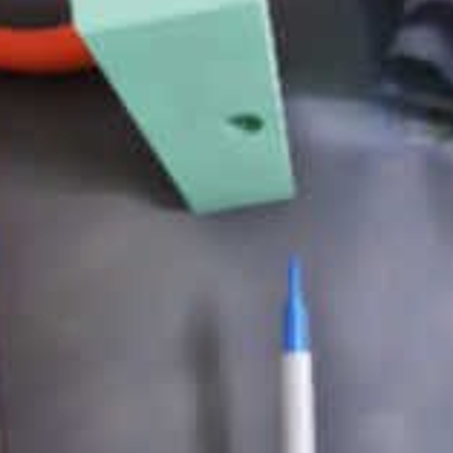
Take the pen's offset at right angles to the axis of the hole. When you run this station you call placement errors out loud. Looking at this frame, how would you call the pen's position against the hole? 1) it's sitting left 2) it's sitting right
2

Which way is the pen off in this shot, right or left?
It's off to the right.

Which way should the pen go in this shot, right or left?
It should go left.

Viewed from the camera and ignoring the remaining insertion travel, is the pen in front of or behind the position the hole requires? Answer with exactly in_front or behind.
behind

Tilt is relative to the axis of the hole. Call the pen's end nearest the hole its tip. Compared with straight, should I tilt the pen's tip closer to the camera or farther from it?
Farther from the camera.

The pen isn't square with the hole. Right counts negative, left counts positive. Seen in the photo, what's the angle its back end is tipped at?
6°

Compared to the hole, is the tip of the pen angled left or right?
Right.

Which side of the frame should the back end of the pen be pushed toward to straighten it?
Right
